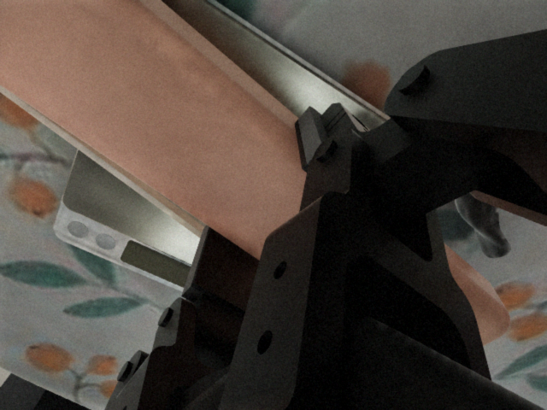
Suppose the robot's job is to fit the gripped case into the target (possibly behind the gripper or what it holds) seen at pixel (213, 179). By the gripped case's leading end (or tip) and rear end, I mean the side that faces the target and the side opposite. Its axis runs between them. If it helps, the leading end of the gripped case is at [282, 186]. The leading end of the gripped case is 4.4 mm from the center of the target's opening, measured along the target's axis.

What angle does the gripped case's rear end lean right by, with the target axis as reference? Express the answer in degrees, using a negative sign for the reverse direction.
-2

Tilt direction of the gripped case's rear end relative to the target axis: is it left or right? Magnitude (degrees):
2 degrees left

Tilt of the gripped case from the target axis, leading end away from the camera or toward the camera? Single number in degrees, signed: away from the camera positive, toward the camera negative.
0

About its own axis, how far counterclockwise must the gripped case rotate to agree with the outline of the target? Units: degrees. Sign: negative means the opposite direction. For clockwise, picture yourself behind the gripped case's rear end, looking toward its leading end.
-5
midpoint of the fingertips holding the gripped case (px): [276, 193]
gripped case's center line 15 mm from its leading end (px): [280, 206]
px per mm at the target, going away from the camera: 2.4
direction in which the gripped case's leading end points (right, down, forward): [0.06, -0.49, 0.87]
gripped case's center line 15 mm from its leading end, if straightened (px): [282, 207]
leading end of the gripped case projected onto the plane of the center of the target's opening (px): [282, 180]
